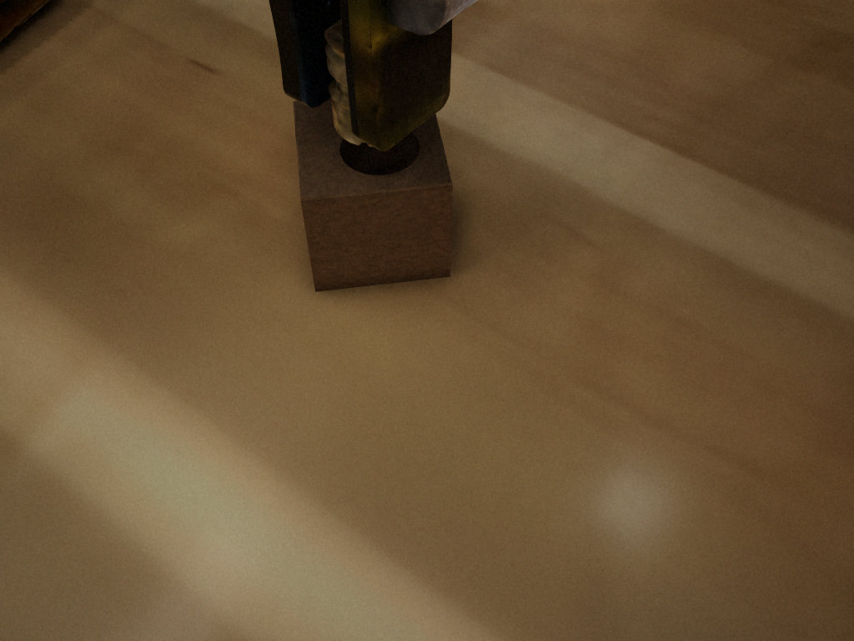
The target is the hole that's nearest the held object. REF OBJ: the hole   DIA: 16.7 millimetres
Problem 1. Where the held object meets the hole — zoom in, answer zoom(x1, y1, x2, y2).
zoom(300, 90, 460, 250)
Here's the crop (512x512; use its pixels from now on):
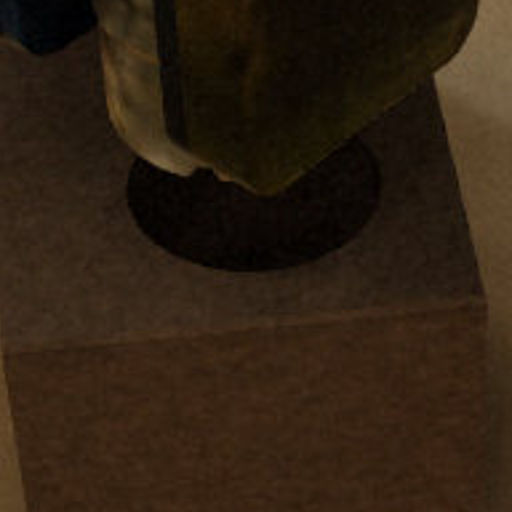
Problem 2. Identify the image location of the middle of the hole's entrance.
(254, 185)
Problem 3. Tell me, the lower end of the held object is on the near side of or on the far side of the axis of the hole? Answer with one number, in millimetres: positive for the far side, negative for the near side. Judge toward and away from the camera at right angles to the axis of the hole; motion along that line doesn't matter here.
-1.7
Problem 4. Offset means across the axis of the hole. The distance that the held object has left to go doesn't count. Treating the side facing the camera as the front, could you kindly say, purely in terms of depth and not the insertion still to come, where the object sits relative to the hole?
In front of it
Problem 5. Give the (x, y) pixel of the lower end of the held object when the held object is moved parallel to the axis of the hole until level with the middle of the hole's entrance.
(238, 203)
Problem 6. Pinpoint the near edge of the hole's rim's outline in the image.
(260, 272)
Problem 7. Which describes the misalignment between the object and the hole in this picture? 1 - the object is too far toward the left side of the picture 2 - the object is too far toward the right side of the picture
1
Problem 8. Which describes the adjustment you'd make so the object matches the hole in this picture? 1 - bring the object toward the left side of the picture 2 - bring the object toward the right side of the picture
2
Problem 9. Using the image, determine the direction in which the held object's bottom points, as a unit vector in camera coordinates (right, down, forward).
[0.03, 0.61, 0.80]
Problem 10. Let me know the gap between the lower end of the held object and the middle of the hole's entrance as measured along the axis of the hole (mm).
7.6
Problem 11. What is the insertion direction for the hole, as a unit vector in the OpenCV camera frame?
[0.00, 0.62, 0.78]
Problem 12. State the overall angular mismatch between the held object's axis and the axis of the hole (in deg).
1.7
